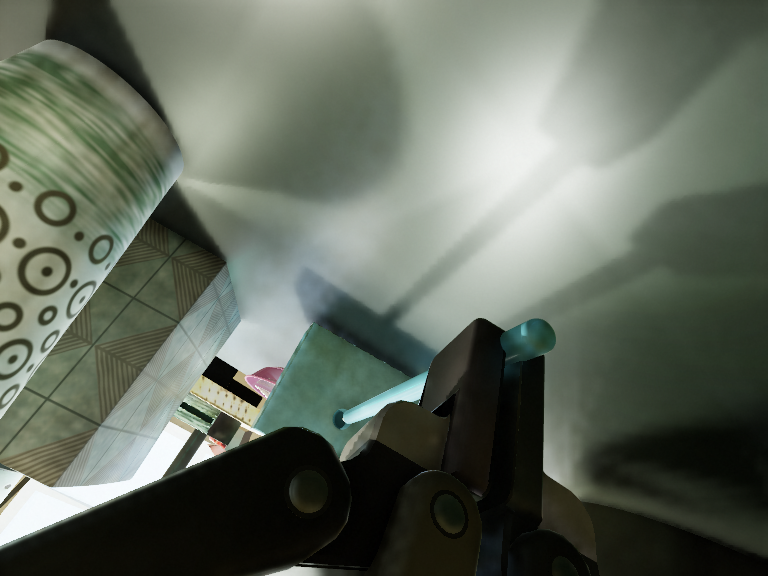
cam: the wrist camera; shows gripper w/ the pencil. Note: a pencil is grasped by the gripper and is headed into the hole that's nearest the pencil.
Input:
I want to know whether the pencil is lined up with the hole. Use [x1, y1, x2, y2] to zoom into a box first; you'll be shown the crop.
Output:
[300, 400, 400, 500]
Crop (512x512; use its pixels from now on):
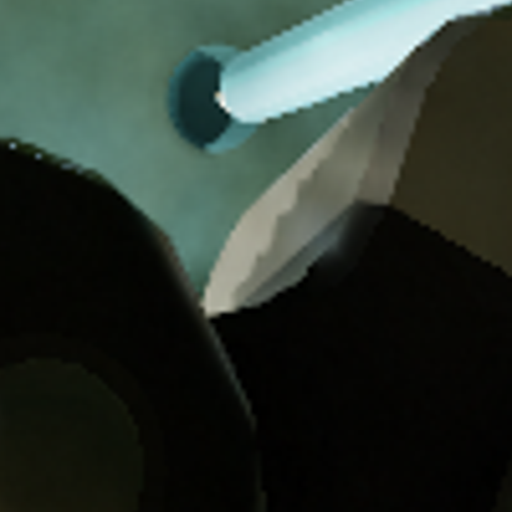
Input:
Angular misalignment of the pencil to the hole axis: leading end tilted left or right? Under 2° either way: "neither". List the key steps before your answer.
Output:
Leading end at (223, 99)
50 mm back along its center line: (344, 47)
If it were straight, that would be at (369, 81)
The difference has a component of 24.1 px left
At about 10.91 px/mm, that's 24.1 / 10.91 = 2.2 mm
Its back end leans asin(2.2 / 50) = 3° that way, so its leading end points right
So: right
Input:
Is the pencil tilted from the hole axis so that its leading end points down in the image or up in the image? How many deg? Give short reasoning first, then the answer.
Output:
Leading end at (223, 99)
50 mm back along its center line: (344, 47)
If it were straight, that would be at (369, 81)
The difference has a component of 33.5 px up in the image
At about 11.94 px/mm, that's 33.5 / 11.94 = 2.8 mm
Its back end leans asin(2.8 / 50) = 3° that way, so its leading end points down in the image
So: 3° down
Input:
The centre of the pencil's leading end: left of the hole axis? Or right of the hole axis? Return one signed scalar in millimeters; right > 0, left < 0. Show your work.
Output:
Leading end at (223, 99), hole at (216, 97)
Gap along the axis ≈ 1.1 mm
Pushed straight in, it lands at (220, 99)
Its miss has a component of 4.4 px right
Scale that way ≈ 8.99 px/mm
Offset = 4.4 / 8.99 = 0.5 mm
So: 0.5
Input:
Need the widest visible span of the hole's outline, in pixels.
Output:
107
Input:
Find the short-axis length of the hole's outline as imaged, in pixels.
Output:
99
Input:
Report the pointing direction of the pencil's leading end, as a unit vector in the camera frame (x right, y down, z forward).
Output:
[-0.30, 0.37, 0.88]
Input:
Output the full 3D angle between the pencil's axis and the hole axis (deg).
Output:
4
